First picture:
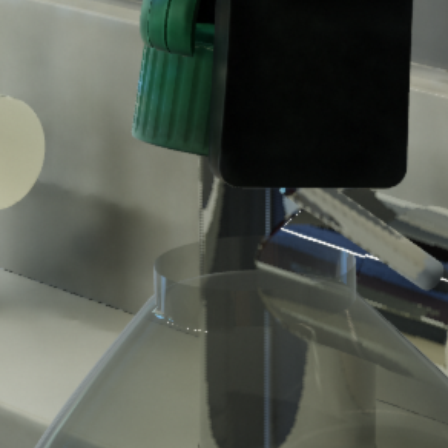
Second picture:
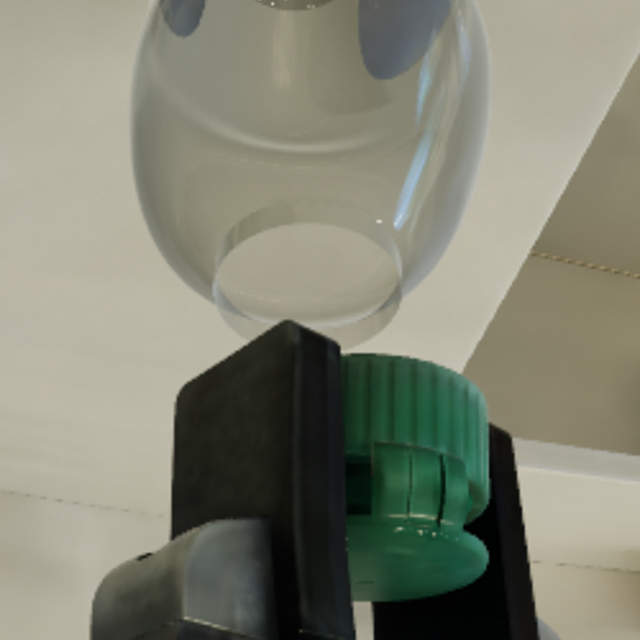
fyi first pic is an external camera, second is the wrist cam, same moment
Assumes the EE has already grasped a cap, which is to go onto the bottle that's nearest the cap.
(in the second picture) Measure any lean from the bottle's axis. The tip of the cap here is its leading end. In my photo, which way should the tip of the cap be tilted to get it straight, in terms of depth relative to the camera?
Away from the camera
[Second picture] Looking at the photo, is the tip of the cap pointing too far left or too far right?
It's pointing too far right.
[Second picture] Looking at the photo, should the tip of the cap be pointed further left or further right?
It should be pointed further left.
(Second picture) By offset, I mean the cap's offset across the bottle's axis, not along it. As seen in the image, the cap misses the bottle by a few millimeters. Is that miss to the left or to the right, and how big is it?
To the right, 6.9 mm
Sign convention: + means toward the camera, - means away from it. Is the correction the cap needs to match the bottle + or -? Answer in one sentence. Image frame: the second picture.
The correction is +.
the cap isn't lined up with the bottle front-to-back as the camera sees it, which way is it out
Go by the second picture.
back, away from the camera
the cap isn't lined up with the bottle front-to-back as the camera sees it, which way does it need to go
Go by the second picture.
forward, toward the camera
